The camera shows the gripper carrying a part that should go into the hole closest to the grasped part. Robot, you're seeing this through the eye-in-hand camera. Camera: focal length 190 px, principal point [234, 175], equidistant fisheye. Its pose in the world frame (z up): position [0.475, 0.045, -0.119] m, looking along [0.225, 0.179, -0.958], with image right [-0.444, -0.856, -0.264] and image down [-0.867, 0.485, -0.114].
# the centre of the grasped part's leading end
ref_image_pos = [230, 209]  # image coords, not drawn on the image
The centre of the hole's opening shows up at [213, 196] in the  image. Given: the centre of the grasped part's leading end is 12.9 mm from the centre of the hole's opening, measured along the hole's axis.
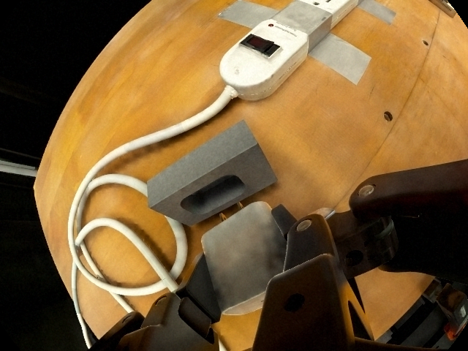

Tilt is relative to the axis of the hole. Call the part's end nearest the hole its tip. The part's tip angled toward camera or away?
away
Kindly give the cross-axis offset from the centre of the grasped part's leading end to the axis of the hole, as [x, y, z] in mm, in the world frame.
[0.7, 7.8, 1.5]
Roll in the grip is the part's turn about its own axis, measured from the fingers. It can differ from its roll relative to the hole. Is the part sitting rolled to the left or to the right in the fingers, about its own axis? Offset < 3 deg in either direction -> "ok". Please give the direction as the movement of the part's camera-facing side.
ok
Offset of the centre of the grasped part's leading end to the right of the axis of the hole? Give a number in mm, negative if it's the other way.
7.9
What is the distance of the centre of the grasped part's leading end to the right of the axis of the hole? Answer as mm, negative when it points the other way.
7.9
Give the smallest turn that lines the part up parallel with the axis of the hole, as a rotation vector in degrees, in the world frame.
[-3, -13, -6]
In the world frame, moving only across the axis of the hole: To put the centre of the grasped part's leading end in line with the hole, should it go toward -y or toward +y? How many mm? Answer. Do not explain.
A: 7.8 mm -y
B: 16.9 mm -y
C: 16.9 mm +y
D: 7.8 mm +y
D
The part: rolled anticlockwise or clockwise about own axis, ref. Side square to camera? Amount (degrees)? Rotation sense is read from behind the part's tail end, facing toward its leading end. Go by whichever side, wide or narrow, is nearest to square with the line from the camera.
Anticlockwise, 16 deg
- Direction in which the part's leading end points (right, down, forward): [-0.30, -0.56, 0.77]
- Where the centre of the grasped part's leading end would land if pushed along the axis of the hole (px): [224, 192]
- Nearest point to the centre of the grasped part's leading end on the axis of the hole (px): [218, 213]
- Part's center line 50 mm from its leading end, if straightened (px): [259, 289]
